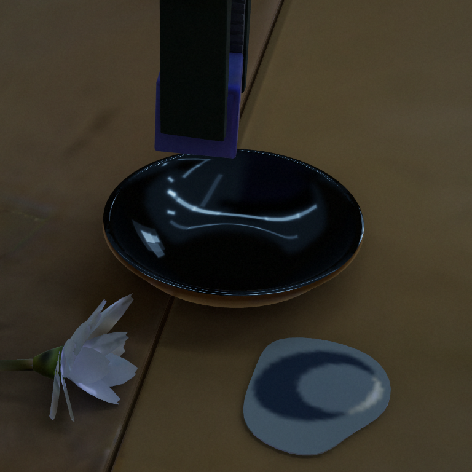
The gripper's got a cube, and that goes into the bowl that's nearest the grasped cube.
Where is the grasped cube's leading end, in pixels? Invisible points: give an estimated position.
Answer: [199, 136]

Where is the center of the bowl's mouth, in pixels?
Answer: [233, 215]

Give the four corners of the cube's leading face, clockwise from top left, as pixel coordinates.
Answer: [164, 115], [242, 122], [235, 159], [154, 152]

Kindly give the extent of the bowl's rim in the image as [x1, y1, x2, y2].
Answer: [111, 150, 356, 289]

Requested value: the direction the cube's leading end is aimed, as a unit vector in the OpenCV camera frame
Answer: [-0.05, 0.82, 0.56]

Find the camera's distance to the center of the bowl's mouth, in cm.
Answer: 57.9 cm

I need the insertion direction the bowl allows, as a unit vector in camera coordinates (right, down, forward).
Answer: [-0.05, 0.82, 0.57]

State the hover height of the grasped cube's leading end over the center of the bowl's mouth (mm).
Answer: 29.4

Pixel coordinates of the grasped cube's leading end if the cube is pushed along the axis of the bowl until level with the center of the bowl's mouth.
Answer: [196, 202]

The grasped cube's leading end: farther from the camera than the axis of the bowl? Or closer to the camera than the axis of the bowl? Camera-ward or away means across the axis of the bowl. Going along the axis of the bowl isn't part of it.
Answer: Farther

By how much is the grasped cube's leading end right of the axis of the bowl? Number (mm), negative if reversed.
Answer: -14.8

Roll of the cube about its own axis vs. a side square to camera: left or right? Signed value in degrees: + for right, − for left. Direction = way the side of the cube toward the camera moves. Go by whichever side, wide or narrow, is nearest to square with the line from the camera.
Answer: -5.4

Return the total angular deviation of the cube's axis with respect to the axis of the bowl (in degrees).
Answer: 0.6
